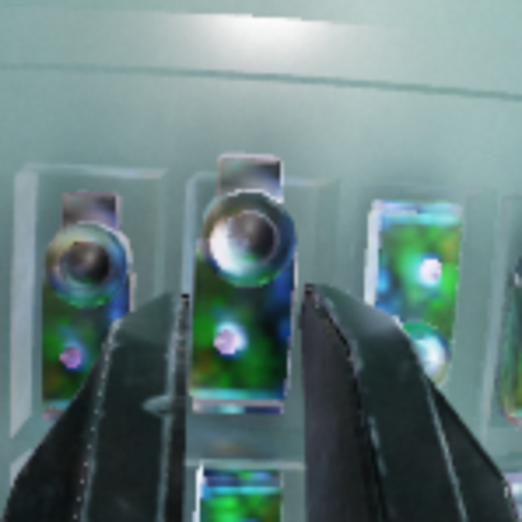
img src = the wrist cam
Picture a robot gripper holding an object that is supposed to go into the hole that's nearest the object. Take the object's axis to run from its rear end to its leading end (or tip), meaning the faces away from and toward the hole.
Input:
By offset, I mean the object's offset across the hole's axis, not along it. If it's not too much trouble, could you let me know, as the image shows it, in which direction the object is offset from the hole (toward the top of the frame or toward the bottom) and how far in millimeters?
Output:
Toward the top of the frame, 6.7 mm
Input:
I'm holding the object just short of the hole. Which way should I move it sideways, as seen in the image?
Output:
Right.
